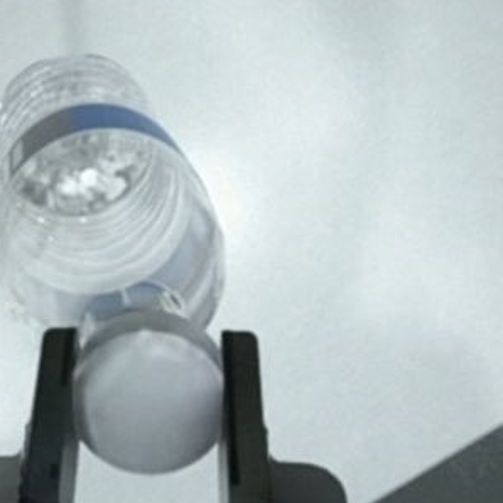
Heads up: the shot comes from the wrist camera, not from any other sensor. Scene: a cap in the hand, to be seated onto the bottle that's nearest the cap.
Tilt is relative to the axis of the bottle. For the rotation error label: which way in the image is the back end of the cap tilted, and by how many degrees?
Left, 9°

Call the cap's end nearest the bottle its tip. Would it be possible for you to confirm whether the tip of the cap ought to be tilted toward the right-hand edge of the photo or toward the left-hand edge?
It ought to be tilted toward the left-hand edge.

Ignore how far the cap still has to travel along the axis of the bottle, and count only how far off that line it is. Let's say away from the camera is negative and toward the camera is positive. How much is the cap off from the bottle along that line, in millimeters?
+2.5 mm

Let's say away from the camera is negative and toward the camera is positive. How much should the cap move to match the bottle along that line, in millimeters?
-2.5 mm

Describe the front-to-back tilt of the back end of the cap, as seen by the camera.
Leaning toward the camera

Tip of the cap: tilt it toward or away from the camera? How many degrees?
Toward, 9°
